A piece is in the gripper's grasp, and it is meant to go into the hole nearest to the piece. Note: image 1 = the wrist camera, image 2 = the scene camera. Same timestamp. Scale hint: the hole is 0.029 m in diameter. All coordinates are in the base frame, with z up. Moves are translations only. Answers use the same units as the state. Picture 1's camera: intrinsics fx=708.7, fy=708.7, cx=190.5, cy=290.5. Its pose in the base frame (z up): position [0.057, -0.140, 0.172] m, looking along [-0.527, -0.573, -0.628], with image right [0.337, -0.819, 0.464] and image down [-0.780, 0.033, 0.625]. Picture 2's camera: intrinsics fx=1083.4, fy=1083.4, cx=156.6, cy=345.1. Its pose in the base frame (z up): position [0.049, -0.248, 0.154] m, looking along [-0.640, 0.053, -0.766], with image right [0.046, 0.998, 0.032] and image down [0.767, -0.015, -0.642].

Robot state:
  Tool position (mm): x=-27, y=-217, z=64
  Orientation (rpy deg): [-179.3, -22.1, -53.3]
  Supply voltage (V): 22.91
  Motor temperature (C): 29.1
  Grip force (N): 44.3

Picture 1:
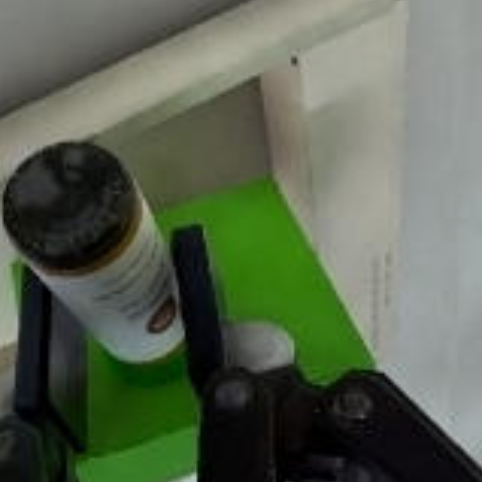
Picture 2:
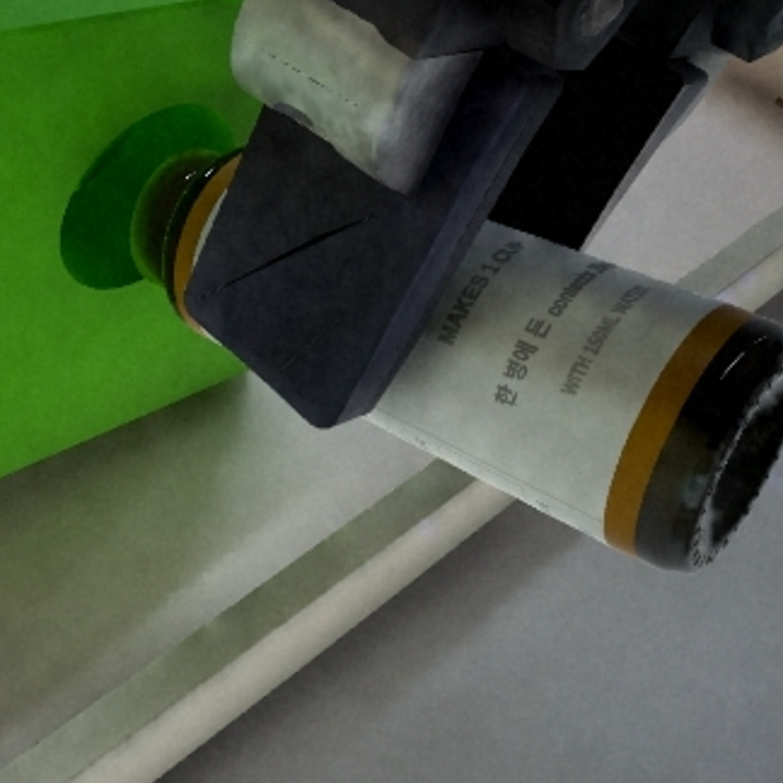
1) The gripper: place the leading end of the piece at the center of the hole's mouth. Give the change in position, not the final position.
x=-6, y=-4, z=-3
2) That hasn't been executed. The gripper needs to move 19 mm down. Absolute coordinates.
x=-27, y=-217, z=45
